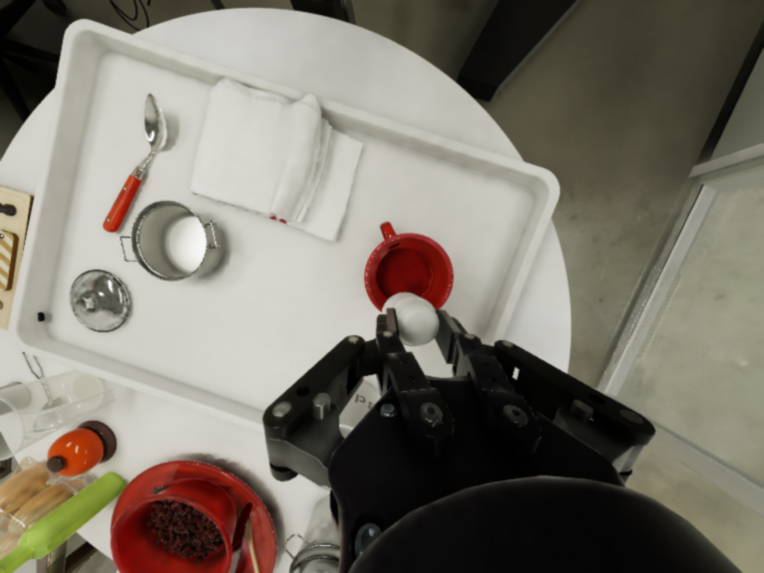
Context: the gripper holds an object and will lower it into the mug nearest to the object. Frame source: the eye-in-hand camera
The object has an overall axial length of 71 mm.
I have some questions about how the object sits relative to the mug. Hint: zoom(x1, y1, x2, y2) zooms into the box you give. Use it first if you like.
zoom(250, 200, 490, 440)
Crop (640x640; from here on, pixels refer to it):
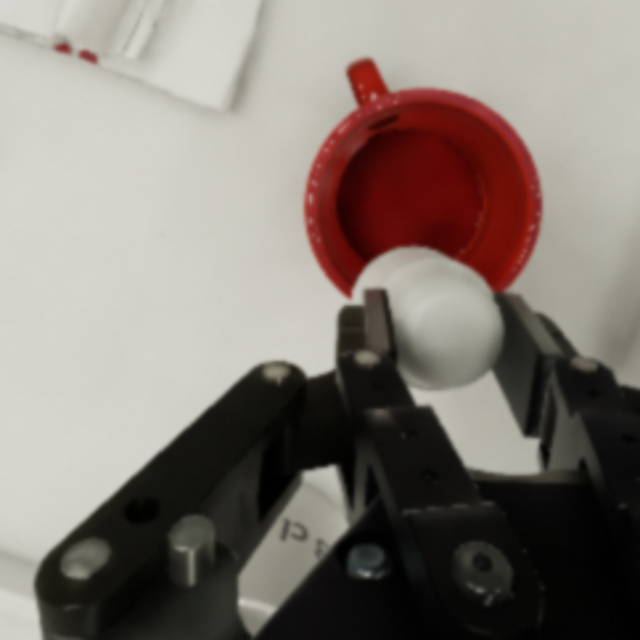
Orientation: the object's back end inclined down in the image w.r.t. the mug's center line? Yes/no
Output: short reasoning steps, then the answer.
Leading end at [412, 309]
50 mm back along its center line: [438, 324]
If it were straight, that would be at [423, 346]
The difference has a component of 22.0 px up in the image
At about 3.53 px/mm, that's 22.0 / 3.53 = 6.2 mm
Its back end leans asin(6.2 / 50) = 7° that way, so its leading end points down in the image
Answer: no
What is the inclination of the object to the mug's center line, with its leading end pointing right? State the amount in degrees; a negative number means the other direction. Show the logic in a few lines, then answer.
Leading end at [412, 309]
50 mm back along its center line: [438, 324]
If it were straight, that would be at [423, 346]
The difference has a component of 15.0 px right
At about 3.59 px/mm, that's 15.0 / 3.59 = 4.2 mm
Its back end leans asin(4.2 / 50) = 5° that way, so its leading end points left
Answer: -5
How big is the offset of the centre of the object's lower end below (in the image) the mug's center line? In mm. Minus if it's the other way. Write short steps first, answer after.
Leading end at [412, 309], mug at [423, 208]
Gap along the axis ≈ 15.7 mm
Pushed straight in, it lands at [410, 301]
Its miss has a component of 92.5 px down in the image
Scale that way ≈ 2.57 px/mm
Offset = 92.5 / 2.57 = 36.0 mm
Answer: 36.0
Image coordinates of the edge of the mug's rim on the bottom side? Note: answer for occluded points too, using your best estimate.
[422, 315]
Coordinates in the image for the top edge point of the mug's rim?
[424, 99]
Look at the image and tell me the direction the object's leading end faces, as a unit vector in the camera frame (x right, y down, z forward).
[-0.04, 0.05, 1.00]
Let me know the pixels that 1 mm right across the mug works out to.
2.6
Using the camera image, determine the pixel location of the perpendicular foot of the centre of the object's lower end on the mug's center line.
[426, 210]
